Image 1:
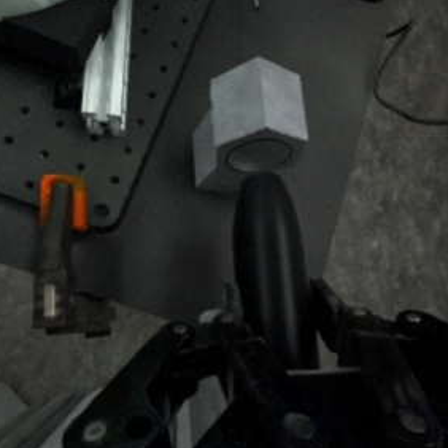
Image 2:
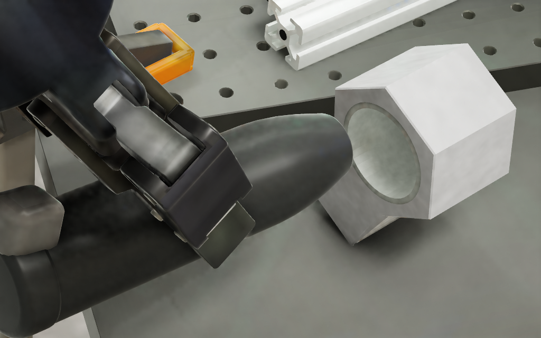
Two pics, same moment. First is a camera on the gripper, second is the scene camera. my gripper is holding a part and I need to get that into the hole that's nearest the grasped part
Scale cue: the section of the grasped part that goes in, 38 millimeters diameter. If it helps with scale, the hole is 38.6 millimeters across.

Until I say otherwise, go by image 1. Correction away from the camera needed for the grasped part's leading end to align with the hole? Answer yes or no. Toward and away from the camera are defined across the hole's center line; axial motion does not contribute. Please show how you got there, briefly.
Image 1: leading end at (261,181), hole at (258,157)
Image 2: leading end at (333,143), hole at (381,153)
Let g be the gap along the axis, d the offset away from image 1's camera, and s the offset to the right in image 1
s ≈ -0.1 mm
In image 1 it looks 13.6 mm out along the axis: 0.88 g + 0.47 d = 13.6
In image 2 it looks -12.1 mm across the axis (down is positive): 0.79 d + 0.61 s = -12.1
Solving: g = 23.6 mm, d = -15.2 mm
Final answer: yes

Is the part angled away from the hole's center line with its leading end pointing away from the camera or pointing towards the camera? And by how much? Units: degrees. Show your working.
If it were straight, the part would be seen about 66° from end-on
It's seen about 60° from end-on
Its rear end leans 66 - 60 = 6° towards the camera, so its leading end points away from the camera
Final answer: 6° away
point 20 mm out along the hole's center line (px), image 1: (261,186)
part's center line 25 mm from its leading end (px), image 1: (265,221)
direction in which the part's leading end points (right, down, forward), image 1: [-0.06, -0.96, 0.27]
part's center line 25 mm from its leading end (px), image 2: (282,164)
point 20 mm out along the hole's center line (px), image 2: (343,174)
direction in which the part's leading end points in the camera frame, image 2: [0.76, -0.32, 0.56]
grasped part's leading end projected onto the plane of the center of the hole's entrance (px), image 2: (377,119)
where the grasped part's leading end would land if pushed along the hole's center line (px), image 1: (257,145)

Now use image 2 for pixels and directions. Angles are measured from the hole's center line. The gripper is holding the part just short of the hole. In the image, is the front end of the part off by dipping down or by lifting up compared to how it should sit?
down

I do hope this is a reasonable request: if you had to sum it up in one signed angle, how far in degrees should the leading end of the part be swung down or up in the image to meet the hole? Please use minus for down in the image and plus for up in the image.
+5°
